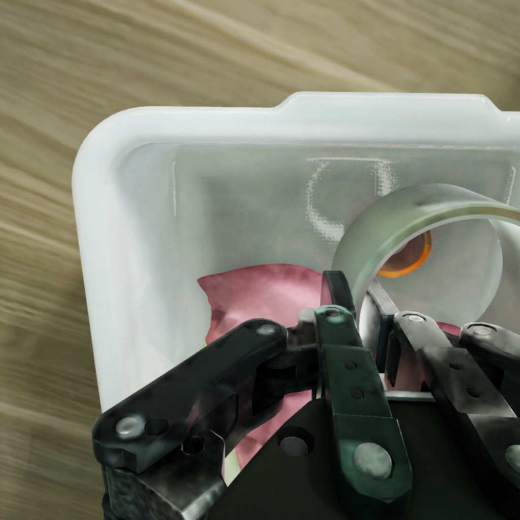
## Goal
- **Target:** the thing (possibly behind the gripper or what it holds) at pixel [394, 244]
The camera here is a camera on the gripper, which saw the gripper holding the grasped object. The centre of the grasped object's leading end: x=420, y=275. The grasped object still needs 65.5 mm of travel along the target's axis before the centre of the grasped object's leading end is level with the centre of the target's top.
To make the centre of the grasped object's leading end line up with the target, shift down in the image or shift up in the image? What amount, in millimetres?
down, 5.8 mm

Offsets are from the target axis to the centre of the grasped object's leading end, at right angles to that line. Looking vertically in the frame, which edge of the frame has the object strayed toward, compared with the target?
The top edge

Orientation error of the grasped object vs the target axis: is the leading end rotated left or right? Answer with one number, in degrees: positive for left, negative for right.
0

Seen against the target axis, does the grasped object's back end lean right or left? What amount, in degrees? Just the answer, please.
0°
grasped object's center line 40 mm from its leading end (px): x=455, y=314
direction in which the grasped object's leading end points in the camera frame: [0.03, -0.33, 0.94]
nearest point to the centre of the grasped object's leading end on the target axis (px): x=432, y=287
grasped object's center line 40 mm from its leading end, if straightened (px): x=455, y=315
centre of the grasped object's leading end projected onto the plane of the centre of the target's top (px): x=385, y=235
